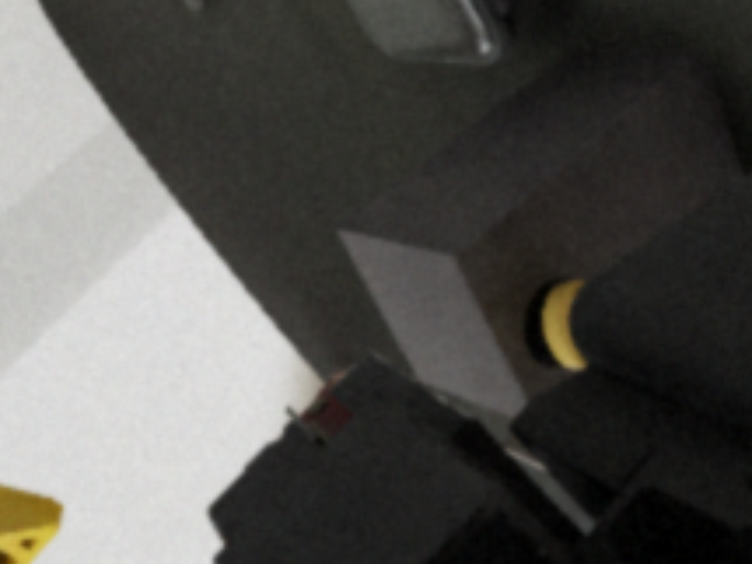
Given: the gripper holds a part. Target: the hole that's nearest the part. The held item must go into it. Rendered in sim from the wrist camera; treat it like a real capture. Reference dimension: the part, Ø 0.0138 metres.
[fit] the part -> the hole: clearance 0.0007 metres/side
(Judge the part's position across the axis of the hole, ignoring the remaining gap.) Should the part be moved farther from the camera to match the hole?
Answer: Yes
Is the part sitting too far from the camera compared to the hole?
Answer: No
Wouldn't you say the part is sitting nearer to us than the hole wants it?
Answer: Yes
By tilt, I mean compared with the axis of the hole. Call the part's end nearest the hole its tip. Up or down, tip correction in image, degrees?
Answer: Up 19°
